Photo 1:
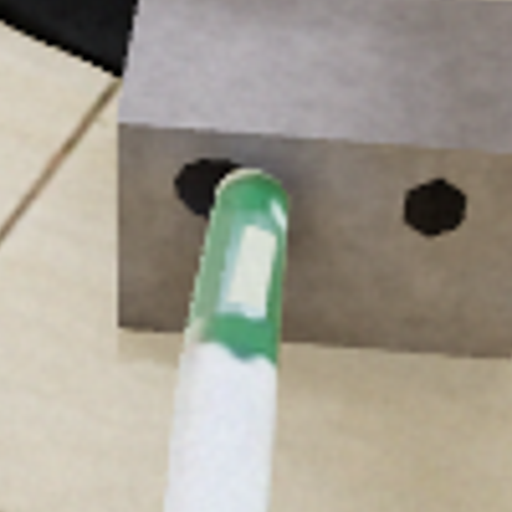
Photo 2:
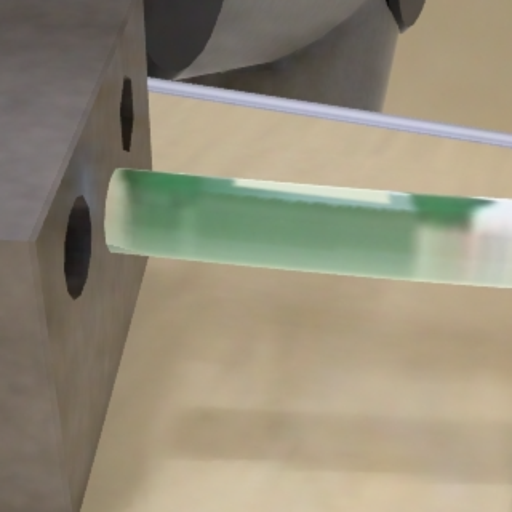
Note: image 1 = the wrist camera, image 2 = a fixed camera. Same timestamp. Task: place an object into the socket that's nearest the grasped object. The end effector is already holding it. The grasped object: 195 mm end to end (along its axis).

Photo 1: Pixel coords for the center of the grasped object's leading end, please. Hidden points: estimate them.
(253, 196)
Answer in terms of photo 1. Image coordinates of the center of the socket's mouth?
(219, 191)
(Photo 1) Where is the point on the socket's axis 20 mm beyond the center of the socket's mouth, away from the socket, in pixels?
(209, 275)
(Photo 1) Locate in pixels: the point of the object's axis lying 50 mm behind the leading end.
(224, 430)
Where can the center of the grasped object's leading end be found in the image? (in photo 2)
(114, 209)
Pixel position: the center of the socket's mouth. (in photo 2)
(78, 248)
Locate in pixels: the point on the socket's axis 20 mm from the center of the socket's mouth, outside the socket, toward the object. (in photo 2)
(266, 258)
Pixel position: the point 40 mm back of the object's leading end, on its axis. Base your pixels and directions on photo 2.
(478, 240)
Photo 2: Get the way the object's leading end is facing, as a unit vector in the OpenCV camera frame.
[-1.00, -0.08, -0.03]
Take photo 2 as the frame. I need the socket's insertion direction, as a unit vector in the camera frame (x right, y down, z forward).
[-1.00, -0.05, -0.03]
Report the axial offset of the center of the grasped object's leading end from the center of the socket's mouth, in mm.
3.0 mm
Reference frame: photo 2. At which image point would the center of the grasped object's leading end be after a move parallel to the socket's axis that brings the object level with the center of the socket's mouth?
(86, 208)
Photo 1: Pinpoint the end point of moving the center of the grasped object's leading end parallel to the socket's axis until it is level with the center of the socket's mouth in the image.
(254, 183)
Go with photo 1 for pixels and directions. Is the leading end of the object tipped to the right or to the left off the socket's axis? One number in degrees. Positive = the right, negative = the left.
+0.8
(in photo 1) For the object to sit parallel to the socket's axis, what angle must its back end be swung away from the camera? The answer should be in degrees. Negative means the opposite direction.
-1.2
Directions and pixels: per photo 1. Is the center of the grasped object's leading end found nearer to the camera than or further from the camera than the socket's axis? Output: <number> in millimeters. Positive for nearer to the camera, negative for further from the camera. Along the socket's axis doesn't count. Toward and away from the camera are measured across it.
+2.0
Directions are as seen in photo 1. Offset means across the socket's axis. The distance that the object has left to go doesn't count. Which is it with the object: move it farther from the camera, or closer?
Move it farther from the camera, 2.0 mm.
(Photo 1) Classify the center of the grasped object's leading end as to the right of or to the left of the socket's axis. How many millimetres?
right, 5.2 mm
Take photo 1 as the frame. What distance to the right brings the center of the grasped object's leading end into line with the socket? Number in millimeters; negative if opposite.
-5.2
